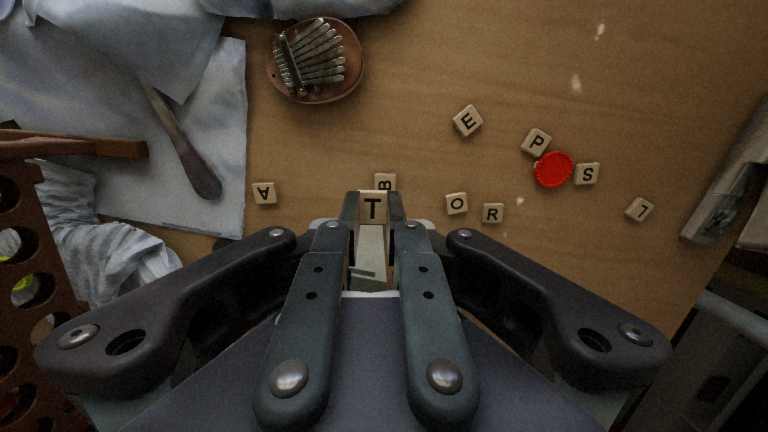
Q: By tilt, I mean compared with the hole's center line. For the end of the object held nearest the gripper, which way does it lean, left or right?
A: left
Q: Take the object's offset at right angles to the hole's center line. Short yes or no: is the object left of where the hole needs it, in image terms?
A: No
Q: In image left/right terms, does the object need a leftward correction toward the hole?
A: Yes
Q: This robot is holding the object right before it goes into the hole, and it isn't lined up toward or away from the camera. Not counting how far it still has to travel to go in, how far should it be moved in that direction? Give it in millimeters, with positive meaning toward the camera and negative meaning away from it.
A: -6.2 mm
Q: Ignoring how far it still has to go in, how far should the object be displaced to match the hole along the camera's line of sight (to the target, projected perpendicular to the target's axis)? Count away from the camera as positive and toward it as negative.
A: +6.2 mm
